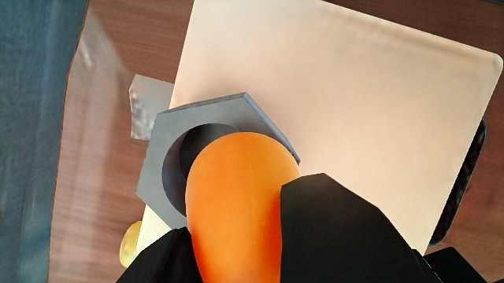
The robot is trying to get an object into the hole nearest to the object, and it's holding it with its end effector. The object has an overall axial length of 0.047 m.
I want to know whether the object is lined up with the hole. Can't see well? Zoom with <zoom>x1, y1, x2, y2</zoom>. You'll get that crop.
<zoom>150, 3, 430, 283</zoom>
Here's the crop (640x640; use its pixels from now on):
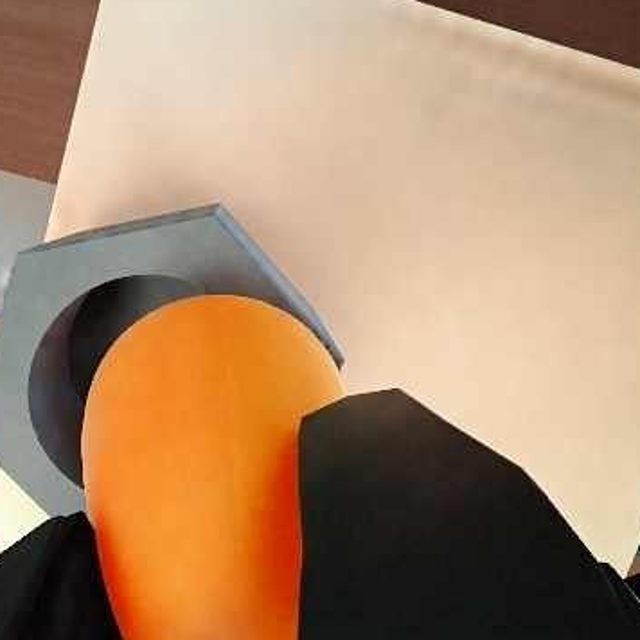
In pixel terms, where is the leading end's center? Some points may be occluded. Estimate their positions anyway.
[218, 410]
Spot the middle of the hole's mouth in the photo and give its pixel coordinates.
[153, 398]
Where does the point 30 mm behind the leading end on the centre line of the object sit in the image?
[233, 565]
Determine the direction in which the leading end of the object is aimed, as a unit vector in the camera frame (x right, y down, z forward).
[-0.07, -0.42, 0.91]
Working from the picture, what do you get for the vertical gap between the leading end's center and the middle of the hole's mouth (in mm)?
5.6 mm
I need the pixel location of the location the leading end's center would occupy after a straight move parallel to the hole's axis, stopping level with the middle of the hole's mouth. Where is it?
[219, 398]
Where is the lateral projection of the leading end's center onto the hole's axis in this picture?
[148, 410]
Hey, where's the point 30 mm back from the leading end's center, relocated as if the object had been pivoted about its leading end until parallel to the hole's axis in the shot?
[211, 504]
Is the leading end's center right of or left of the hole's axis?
right
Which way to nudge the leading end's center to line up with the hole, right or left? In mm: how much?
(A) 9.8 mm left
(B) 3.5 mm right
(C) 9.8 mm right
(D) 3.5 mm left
A
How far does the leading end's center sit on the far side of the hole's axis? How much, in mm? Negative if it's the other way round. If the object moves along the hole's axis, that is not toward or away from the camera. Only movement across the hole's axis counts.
-2.4
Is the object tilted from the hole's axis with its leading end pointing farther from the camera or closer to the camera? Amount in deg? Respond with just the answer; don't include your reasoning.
closer, 13°
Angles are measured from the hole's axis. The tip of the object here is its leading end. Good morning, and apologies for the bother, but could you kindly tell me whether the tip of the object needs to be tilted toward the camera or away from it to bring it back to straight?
Away
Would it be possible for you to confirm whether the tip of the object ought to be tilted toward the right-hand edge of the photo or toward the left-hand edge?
It ought to be tilted toward the right-hand edge.
